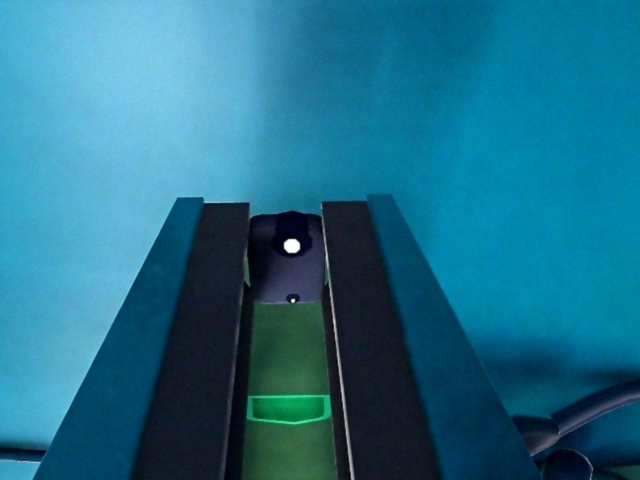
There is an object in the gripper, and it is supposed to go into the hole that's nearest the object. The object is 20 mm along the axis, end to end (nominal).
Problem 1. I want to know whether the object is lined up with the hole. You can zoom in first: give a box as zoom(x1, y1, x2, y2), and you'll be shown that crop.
zoom(90, 90, 480, 480)
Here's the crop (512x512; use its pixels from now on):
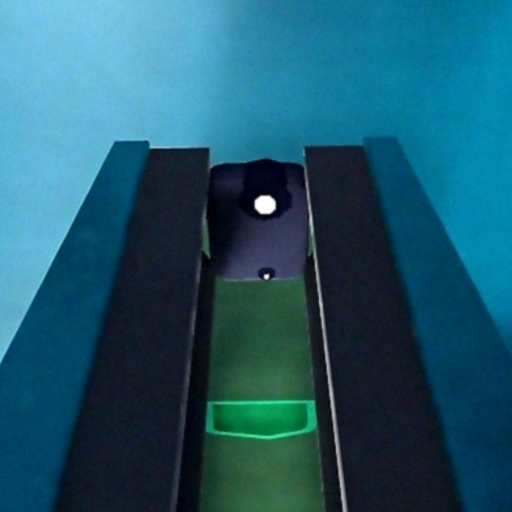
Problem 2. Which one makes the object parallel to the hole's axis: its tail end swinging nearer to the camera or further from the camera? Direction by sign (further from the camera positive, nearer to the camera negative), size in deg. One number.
10.5
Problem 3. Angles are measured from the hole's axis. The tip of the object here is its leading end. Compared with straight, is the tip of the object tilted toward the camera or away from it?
The tip is tilted 10.5° away from the camera.
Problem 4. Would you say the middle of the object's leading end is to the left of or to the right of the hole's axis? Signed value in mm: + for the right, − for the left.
-0.2
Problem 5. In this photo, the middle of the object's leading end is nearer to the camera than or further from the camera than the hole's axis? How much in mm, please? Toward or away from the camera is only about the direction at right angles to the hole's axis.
Nearer, 0.4 mm
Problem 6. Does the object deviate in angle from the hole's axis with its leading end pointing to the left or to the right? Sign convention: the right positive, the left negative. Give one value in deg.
0.9
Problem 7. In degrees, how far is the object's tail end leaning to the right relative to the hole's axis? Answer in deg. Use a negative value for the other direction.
-0.9
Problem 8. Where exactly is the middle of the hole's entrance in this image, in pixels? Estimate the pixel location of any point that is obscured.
[259, 419]
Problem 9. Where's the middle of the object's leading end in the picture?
[259, 272]
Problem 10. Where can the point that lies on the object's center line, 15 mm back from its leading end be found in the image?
[258, 194]
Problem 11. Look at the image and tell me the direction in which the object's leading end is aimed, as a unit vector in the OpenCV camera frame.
[-0.02, 0.71, 0.70]
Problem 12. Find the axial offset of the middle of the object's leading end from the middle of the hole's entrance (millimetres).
29.5 mm
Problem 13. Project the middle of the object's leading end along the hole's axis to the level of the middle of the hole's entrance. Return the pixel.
[258, 421]
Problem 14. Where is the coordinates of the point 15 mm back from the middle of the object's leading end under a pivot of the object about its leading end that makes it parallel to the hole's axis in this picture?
[260, 180]
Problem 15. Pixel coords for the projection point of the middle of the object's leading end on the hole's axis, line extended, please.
[261, 271]
